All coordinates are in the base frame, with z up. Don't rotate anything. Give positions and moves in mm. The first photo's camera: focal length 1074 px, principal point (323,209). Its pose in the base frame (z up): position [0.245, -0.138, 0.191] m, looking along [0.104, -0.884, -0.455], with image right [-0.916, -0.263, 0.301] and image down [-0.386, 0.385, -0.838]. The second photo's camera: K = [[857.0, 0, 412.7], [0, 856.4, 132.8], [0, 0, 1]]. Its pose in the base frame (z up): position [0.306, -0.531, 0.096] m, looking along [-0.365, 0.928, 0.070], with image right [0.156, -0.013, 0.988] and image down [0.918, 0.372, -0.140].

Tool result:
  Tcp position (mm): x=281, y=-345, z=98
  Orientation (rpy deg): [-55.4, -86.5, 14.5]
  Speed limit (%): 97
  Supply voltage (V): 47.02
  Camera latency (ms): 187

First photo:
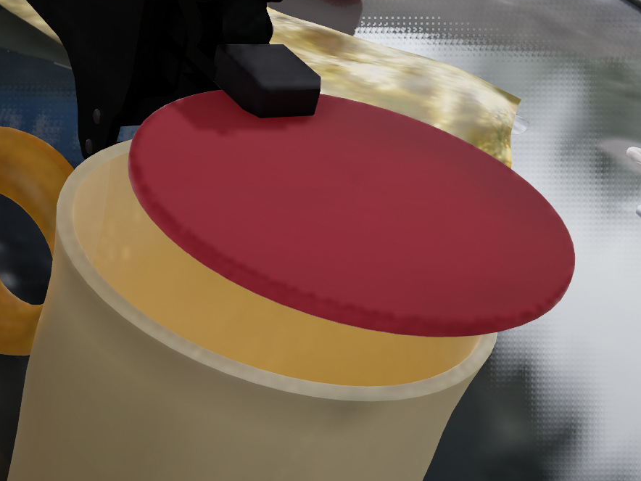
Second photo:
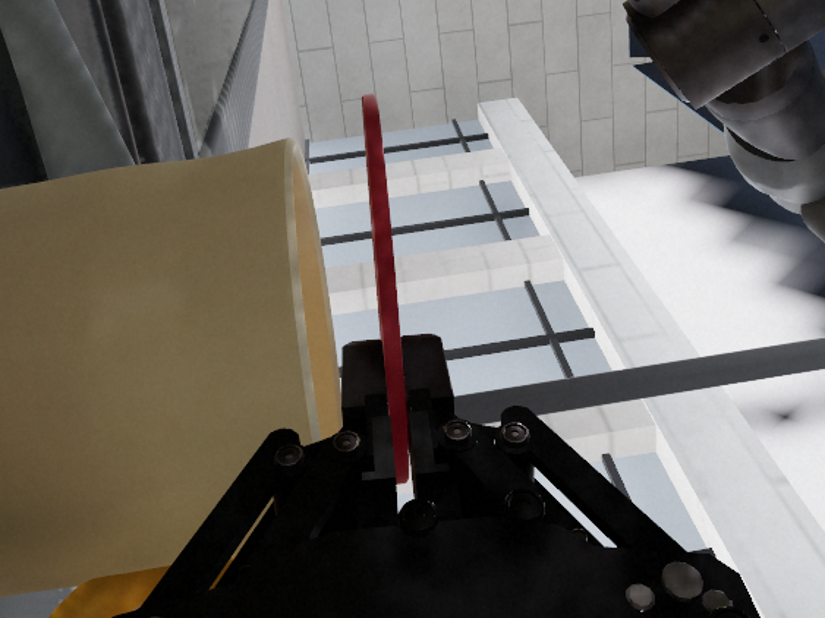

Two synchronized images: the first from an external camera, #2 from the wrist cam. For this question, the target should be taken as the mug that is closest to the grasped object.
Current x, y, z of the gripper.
x=281, y=-345, z=98
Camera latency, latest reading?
187 ms
